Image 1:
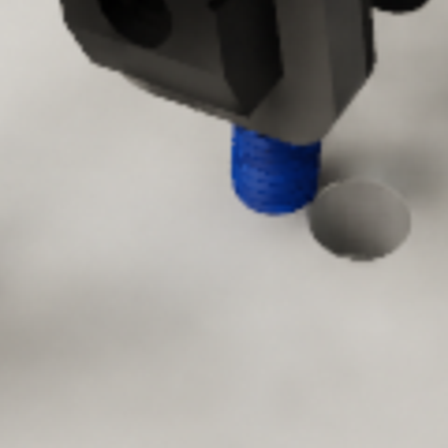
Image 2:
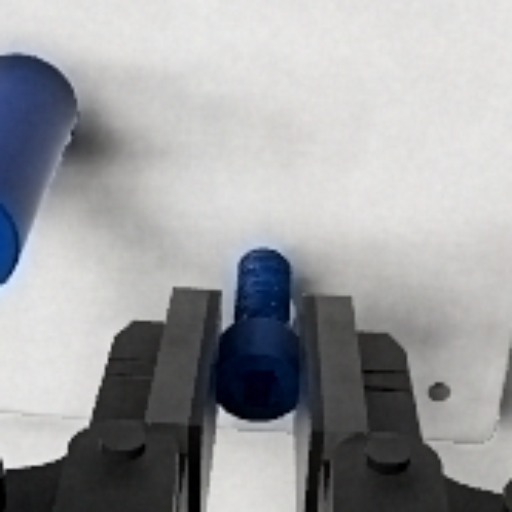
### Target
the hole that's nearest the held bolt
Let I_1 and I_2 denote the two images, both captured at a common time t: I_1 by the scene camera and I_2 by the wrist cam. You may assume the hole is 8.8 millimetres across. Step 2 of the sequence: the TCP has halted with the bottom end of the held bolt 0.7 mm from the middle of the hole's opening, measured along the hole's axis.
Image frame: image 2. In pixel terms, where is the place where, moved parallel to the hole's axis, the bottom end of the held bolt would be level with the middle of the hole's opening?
(265, 266)
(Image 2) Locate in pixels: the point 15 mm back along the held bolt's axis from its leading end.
(261, 329)
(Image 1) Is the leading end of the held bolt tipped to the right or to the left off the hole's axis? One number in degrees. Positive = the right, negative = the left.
-5
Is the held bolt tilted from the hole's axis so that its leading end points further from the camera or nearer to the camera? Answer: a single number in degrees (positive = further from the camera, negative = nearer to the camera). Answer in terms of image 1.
3
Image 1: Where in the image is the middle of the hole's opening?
(359, 217)
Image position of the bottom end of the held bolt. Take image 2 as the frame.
(265, 268)
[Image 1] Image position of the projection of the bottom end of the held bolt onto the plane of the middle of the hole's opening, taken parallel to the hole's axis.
(274, 185)
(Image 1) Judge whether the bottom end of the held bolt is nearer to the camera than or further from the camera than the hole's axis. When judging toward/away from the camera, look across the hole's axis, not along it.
further
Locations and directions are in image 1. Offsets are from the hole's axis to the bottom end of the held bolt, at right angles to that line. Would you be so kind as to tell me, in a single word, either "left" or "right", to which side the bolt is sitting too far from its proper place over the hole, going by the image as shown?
left
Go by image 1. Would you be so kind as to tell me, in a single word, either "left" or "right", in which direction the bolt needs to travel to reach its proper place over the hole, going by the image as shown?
right
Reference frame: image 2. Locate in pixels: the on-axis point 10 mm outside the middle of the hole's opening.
(263, 348)
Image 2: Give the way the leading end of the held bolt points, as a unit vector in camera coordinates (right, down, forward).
[0.05, -0.57, 0.82]
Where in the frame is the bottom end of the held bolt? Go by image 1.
(274, 179)
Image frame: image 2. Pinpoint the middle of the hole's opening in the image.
(265, 313)
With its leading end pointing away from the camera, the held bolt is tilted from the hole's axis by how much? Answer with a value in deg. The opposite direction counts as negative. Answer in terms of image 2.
-6
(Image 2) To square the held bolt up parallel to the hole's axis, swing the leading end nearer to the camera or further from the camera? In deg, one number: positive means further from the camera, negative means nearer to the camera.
6
